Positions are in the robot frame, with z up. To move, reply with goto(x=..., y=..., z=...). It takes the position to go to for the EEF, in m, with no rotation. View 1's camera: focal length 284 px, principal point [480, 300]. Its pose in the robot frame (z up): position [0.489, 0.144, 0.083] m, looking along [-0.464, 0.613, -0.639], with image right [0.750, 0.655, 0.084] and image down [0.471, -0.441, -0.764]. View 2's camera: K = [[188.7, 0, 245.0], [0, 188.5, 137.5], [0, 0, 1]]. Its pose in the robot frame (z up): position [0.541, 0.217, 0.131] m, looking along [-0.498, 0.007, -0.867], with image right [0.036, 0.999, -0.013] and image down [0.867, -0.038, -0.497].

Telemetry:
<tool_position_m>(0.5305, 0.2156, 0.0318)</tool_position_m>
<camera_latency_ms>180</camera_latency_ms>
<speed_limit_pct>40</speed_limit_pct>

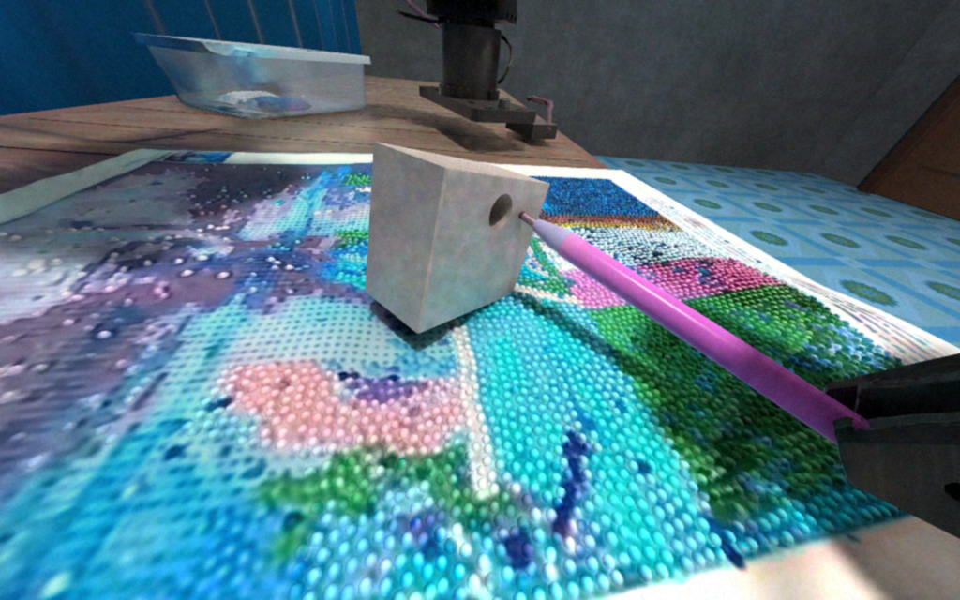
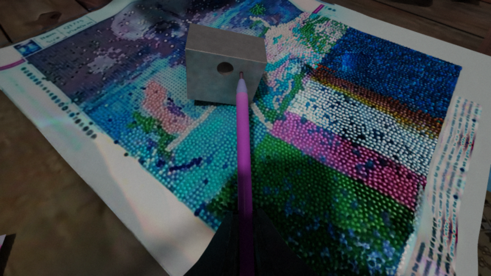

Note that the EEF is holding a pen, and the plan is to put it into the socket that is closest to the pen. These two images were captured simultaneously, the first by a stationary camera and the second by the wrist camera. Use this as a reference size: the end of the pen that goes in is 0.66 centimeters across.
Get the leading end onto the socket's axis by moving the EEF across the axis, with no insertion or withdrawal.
goto(x=0.5305, y=0.2057, z=0.0347)
